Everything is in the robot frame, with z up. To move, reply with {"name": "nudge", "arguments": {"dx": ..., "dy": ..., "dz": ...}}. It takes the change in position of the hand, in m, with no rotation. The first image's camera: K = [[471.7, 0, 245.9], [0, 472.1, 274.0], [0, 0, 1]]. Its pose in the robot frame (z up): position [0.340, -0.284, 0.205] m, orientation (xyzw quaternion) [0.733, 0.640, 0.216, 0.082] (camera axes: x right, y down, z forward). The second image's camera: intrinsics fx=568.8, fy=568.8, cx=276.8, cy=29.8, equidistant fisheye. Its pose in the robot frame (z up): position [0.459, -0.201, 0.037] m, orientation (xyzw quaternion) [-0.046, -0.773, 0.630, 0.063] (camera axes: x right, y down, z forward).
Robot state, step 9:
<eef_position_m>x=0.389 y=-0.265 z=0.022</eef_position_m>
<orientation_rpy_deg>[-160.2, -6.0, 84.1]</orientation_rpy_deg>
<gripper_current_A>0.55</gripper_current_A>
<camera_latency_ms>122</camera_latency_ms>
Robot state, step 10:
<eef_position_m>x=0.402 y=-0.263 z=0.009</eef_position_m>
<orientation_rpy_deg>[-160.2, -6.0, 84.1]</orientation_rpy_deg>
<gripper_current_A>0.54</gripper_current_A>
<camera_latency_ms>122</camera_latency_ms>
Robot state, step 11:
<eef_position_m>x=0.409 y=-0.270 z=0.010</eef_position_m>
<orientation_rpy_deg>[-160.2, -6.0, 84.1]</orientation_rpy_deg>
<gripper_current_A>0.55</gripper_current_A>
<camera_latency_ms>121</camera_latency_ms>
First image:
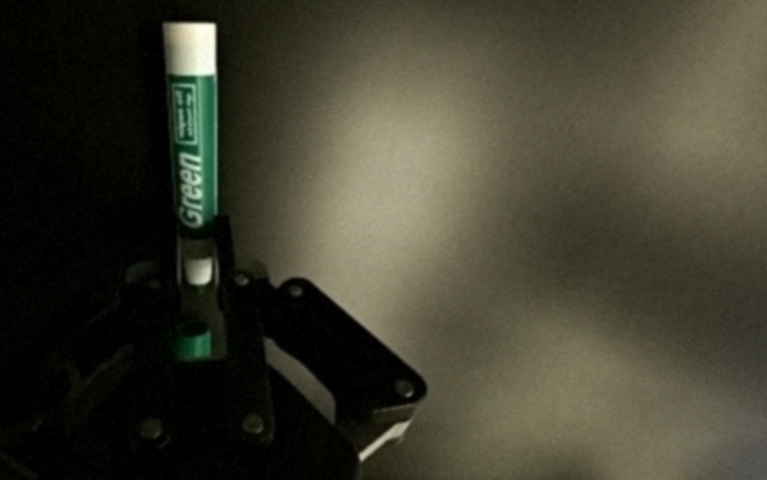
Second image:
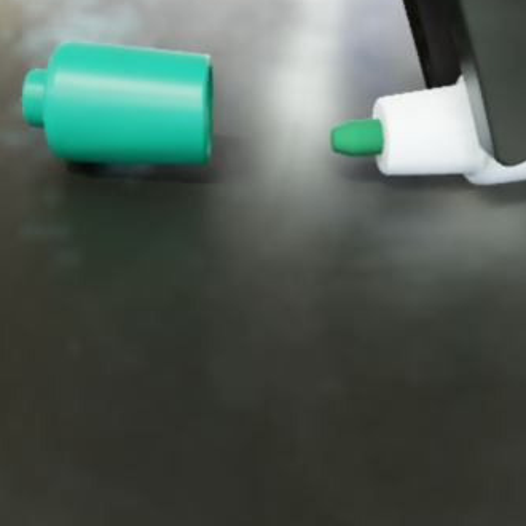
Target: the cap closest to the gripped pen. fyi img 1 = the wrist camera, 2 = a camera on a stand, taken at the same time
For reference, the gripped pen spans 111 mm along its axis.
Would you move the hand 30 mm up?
{"name": "nudge", "arguments": {"dx": 0.000, "dy": 0.000, "dz": 0.030}}
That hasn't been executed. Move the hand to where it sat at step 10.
{"name": "nudge", "arguments": {"dx": -0.007, "dy": 0.007, "dz": -0.001}}
